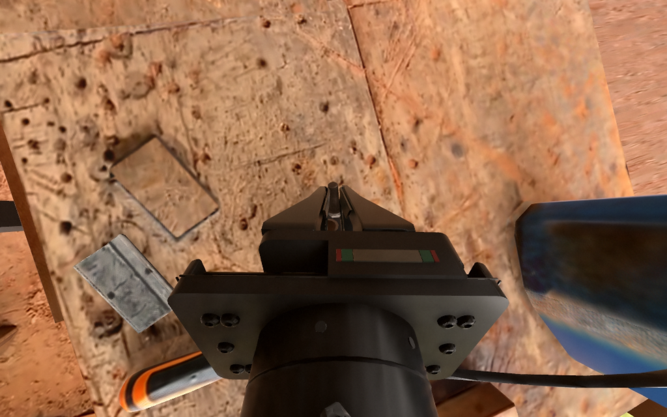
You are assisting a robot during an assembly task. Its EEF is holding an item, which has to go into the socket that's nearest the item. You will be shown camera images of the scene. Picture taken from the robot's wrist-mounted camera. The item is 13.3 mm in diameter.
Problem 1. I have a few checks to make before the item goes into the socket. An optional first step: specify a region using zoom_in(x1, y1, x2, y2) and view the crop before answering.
zoom_in(290, 170, 390, 270)
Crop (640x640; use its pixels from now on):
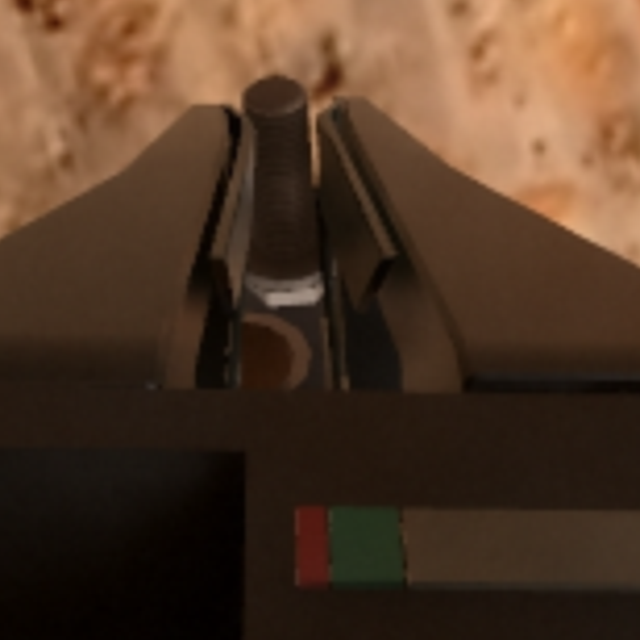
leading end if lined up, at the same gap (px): (213, 308)
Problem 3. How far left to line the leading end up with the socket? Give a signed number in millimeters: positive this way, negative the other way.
+9
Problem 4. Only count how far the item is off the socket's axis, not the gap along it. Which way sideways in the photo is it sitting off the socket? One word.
right
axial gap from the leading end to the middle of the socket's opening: 8 mm
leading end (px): (289, 281)
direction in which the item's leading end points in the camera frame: [0.06, 0.75, 0.66]
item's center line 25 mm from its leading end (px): (275, 102)
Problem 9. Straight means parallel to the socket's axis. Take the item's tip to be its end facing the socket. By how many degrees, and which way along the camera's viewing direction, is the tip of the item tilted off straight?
8° away from the camera
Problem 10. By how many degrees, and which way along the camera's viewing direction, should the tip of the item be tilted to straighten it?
8° toward the camera
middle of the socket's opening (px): (223, 364)
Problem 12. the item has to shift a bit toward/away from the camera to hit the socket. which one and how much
toward, 3 mm
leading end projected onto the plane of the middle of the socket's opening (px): (298, 337)
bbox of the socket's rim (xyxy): [153, 321, 293, 410]
